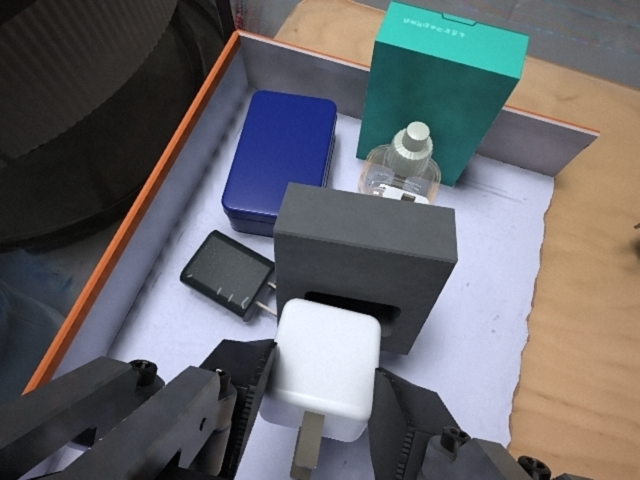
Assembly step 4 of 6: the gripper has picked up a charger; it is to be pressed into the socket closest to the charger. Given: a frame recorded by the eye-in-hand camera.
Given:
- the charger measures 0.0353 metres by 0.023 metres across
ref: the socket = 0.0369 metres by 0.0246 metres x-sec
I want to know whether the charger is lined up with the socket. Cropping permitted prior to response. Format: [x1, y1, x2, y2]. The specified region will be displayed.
[110, 100, 490, 480]
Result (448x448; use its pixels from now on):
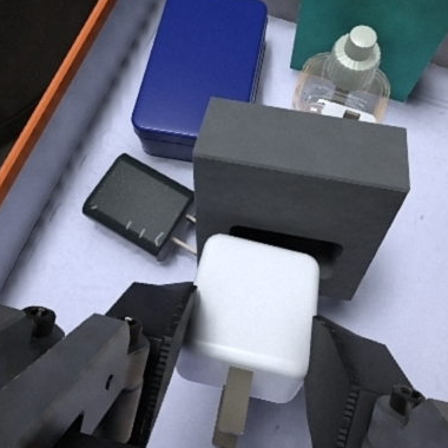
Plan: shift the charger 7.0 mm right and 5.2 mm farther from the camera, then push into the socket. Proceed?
No. Tilt the charger's rear end 6° farther from the camera, pivoting on its leading end. Twist it 5° counterclockwise, as seen from its rear end. Then make that move, and push it straight in.
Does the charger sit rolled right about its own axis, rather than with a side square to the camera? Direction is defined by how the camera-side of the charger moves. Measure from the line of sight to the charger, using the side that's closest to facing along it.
yes
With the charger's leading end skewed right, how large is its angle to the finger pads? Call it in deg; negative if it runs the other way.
0
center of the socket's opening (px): (282, 253)
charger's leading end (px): (259, 260)
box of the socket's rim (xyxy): [227, 223, 345, 280]
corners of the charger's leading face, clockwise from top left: (215, 228), (317, 253), (300, 290), (207, 267)
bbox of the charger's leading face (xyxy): [207, 228, 317, 290]
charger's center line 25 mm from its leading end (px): (246, 333)
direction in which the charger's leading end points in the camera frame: [0.17, -0.67, 0.72]
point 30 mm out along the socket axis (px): (270, 342)
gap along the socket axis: 7.0 mm
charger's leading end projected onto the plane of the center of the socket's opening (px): (262, 241)
